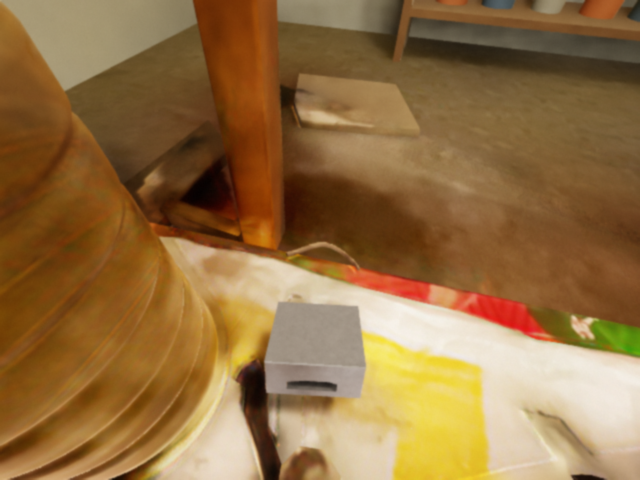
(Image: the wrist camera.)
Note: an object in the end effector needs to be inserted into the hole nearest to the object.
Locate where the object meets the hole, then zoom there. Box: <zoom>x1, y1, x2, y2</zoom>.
<zoom>240, 320, 400, 480</zoom>
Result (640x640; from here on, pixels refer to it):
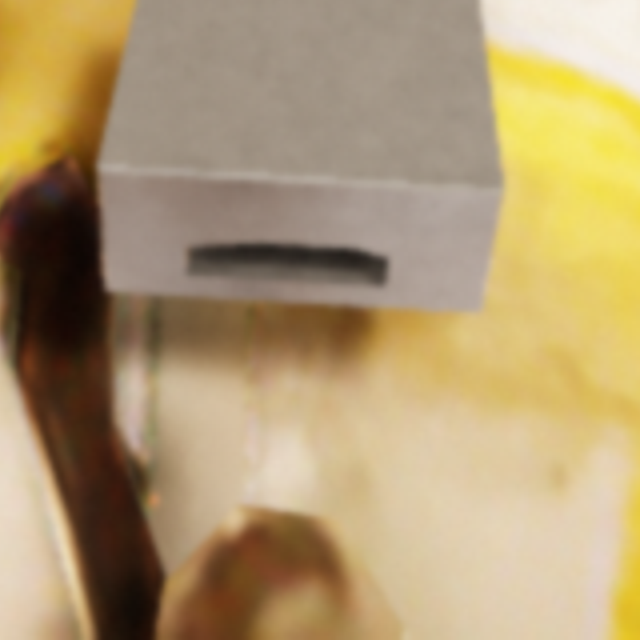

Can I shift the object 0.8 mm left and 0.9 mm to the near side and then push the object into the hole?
Not yet. That move goes the wrong way. Swing the object's tail end 22° to the far side, pivoting on its leading end. Shift the object 0.8 mm left and 0.9 mm to the far side. Then push it straight in.

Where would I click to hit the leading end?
[282, 518]

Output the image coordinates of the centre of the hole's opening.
[286, 263]

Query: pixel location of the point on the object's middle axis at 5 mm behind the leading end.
[280, 573]

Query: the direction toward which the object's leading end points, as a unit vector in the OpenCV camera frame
[0.00, -0.10, 1.00]

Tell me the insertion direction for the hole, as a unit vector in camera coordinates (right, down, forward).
[0.03, -0.47, 0.88]

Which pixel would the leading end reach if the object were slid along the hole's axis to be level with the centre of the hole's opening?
[295, 257]
